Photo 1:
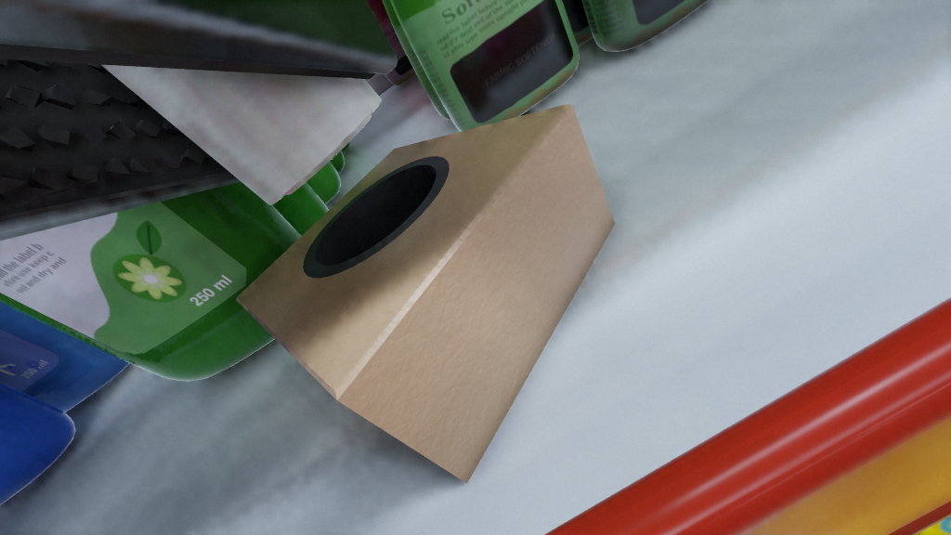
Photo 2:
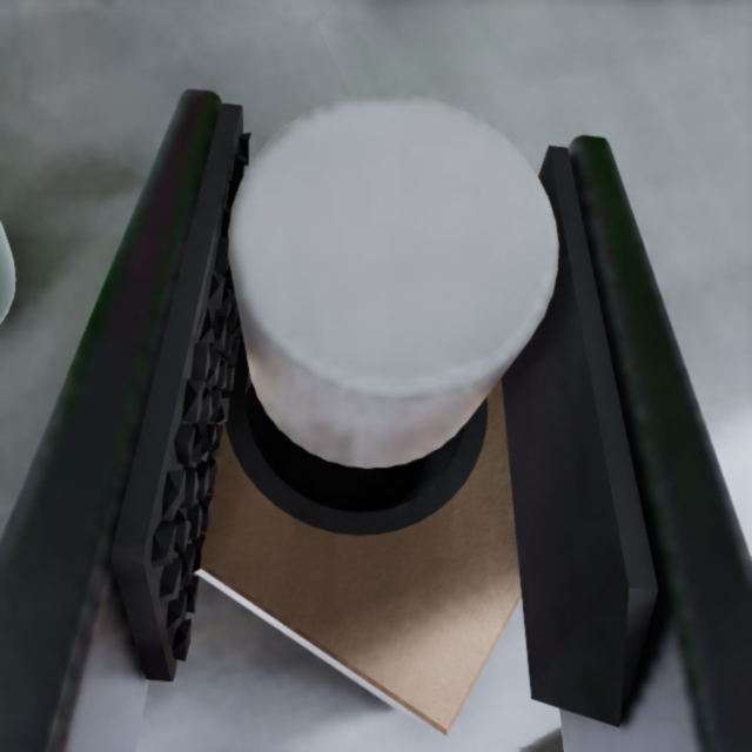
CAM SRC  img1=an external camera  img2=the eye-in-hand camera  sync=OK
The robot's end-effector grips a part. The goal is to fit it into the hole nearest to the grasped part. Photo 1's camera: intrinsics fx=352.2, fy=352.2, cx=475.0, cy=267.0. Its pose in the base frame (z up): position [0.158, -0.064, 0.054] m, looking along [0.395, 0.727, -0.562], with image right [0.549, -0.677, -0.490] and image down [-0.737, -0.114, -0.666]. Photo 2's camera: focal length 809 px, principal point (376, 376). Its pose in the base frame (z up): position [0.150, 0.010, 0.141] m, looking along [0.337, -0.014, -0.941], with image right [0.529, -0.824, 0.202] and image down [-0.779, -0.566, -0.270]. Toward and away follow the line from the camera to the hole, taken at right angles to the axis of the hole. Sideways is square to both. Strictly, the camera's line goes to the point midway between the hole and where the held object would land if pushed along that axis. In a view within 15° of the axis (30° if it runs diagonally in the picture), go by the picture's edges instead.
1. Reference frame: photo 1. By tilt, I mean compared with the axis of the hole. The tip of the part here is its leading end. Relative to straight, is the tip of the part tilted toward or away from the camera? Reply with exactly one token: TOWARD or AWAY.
TOWARD
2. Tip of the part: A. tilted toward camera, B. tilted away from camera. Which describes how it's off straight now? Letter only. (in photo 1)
A
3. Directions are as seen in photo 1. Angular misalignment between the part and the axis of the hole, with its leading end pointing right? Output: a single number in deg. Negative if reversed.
5
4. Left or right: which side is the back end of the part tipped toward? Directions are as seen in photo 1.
Left
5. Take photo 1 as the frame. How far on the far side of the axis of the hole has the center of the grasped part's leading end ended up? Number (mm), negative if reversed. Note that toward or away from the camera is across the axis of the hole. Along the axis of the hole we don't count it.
3.0
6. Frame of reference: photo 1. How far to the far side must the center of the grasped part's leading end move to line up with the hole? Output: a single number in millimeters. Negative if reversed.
-3.0
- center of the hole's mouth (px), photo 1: (374, 211)
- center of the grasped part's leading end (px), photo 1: (330, 155)
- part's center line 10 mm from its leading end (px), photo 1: (288, 113)
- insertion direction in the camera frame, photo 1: [0.49, 0.67, 0.56]
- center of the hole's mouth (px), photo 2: (359, 398)
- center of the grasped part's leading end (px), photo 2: (368, 351)
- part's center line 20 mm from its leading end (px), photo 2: (383, 292)
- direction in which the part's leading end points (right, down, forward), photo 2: [-0.08, 0.28, 0.96]
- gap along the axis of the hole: 13.7 mm
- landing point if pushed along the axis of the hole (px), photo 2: (350, 379)
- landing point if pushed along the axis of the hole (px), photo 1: (373, 206)
